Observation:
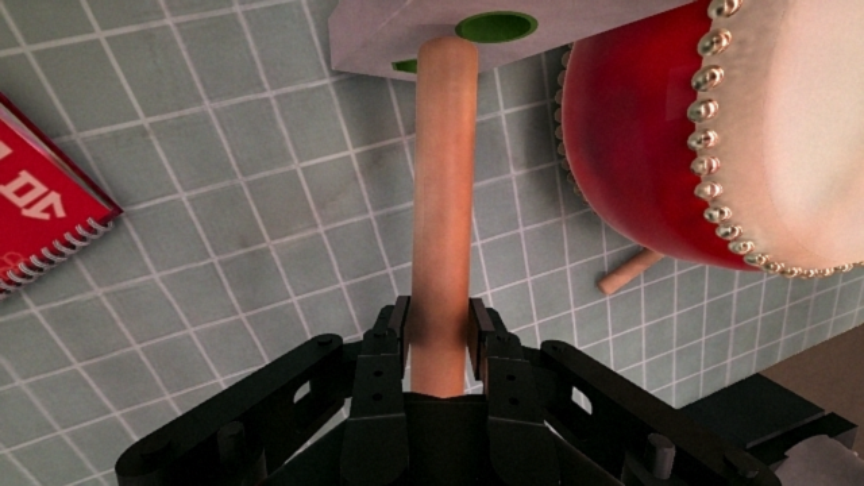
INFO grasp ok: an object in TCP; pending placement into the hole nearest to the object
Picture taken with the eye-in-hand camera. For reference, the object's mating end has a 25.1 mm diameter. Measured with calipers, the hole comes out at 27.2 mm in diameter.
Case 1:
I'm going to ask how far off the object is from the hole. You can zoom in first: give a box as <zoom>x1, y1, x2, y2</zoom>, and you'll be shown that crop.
<zoom>280, 0, 600, 320</zoom>
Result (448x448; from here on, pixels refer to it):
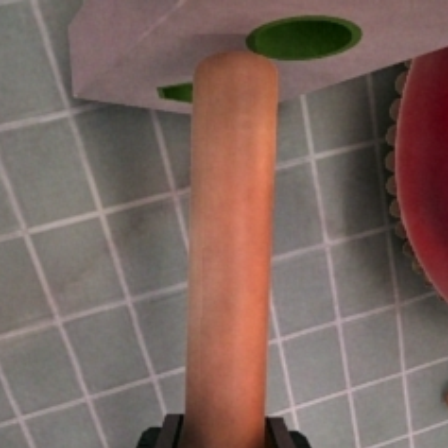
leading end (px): [235, 65]
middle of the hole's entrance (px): [302, 40]
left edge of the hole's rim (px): [254, 42]
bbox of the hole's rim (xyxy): [255, 20, 352, 57]
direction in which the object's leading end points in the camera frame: [0.02, -0.98, -0.21]
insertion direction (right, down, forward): [0.01, -0.96, -0.28]
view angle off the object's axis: 70 degrees
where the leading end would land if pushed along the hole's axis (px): [236, 41]
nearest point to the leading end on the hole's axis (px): [301, 65]

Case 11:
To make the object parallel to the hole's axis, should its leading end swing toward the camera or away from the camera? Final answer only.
toward

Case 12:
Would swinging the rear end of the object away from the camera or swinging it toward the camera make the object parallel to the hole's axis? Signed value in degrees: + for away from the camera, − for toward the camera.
4

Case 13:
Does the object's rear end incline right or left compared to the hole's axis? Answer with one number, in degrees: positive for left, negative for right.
0
